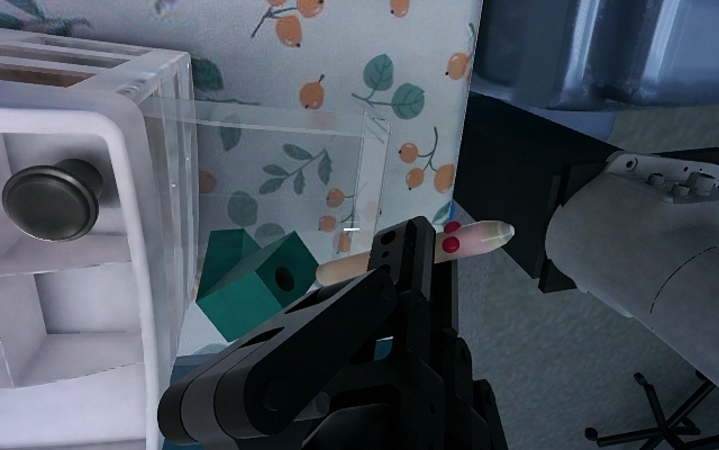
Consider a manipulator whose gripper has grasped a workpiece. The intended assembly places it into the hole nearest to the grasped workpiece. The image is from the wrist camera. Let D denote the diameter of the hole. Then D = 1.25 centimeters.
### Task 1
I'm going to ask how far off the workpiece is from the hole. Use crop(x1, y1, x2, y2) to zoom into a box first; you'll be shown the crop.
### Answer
crop(220, 220, 380, 380)
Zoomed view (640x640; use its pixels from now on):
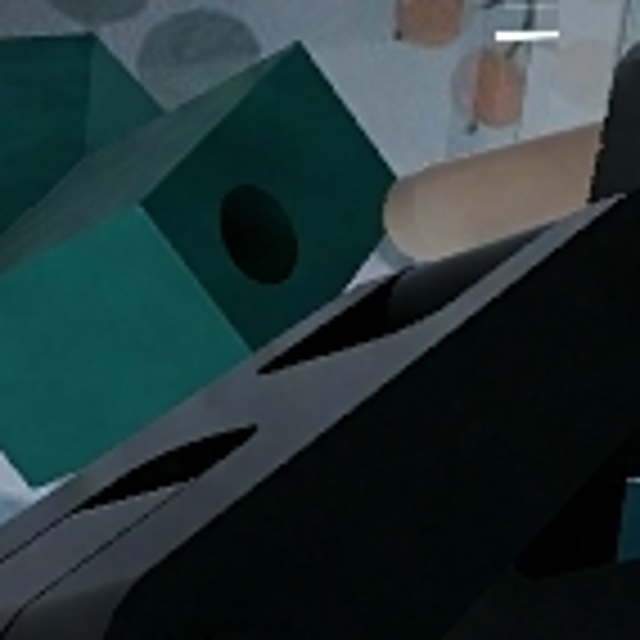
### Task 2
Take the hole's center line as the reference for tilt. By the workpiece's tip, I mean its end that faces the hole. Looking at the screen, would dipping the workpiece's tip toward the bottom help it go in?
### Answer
Yes
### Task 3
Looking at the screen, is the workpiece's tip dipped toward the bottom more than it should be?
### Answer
No
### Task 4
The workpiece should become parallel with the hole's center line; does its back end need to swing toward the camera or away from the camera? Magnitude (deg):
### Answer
Away, 7°
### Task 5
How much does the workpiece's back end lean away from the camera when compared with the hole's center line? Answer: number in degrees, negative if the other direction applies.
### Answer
-7
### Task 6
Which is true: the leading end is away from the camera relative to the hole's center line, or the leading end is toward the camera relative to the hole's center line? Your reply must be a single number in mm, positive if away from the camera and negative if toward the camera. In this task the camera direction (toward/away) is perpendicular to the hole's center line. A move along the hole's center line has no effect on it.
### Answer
6
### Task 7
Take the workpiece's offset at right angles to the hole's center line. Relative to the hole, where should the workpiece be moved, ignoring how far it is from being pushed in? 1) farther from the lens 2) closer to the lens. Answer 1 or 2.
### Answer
2
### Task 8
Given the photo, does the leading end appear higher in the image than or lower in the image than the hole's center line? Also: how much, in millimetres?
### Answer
Lower, 6 mm
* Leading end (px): x=397, y=221
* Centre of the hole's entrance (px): x=259, y=234
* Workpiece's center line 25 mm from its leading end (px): x=563, y=182
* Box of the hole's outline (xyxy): [219, 184, 297, 285]
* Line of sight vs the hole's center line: 49°
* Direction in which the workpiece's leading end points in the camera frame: [-0.77, 0.24, 0.59]
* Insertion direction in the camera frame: [-0.78, 0.40, 0.48]
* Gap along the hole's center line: 15 mm
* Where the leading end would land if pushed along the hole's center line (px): x=306, y=263
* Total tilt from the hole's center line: 11°
